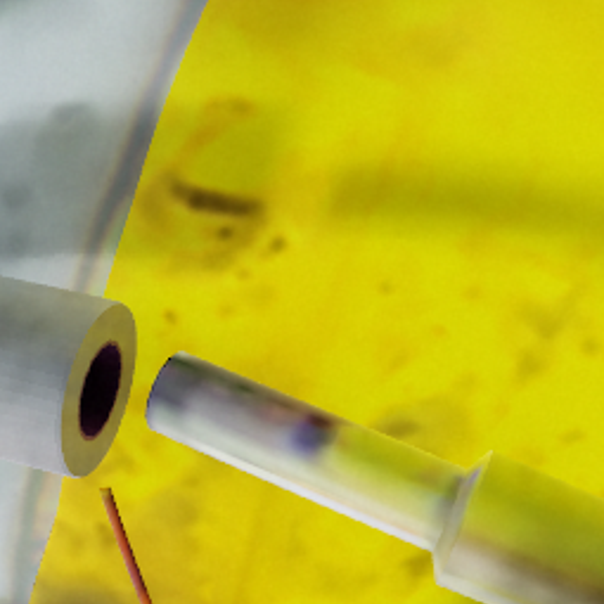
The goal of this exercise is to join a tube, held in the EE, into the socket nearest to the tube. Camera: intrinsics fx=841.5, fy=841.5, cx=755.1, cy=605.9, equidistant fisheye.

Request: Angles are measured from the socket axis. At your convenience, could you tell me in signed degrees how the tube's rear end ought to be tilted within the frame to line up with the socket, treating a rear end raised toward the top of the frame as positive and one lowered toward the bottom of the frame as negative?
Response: +8.3°
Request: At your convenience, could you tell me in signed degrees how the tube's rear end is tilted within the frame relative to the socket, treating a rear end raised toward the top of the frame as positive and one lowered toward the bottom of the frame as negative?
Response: -8.3°
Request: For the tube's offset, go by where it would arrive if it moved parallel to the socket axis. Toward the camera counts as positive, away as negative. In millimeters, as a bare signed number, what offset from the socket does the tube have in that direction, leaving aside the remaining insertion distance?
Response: -2.3
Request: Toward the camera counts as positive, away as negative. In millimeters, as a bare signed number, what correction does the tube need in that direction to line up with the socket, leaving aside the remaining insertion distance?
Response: 2.3
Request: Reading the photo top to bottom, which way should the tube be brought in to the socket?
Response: Toward the bottom
